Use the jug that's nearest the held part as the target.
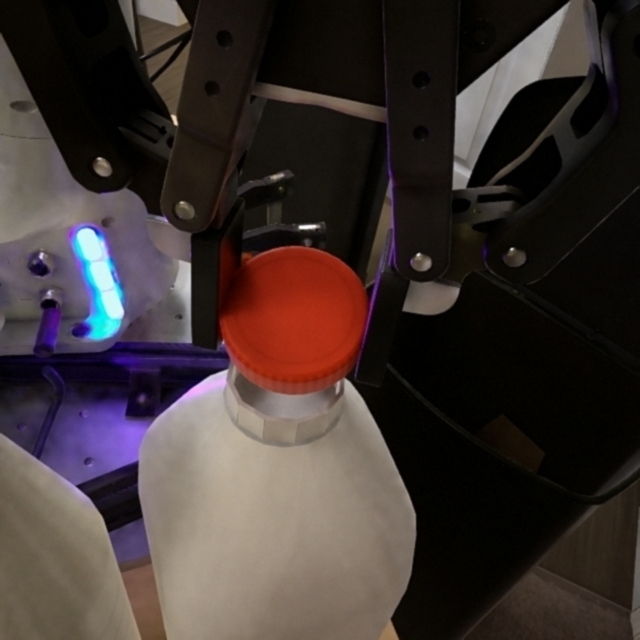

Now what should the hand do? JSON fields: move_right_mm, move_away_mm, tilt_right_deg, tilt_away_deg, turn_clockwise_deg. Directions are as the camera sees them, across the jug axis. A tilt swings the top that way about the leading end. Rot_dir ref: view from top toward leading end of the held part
{"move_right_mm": -0.9, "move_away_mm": -6.8, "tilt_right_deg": 2, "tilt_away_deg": 20, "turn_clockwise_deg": 0}
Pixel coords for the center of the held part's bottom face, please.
[294, 329]
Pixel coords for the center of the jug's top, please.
[286, 373]
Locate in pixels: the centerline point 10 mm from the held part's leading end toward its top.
[295, 313]
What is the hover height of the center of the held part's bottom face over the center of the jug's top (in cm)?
1.1 cm
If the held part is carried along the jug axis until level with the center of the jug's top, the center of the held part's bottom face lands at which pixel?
[291, 356]
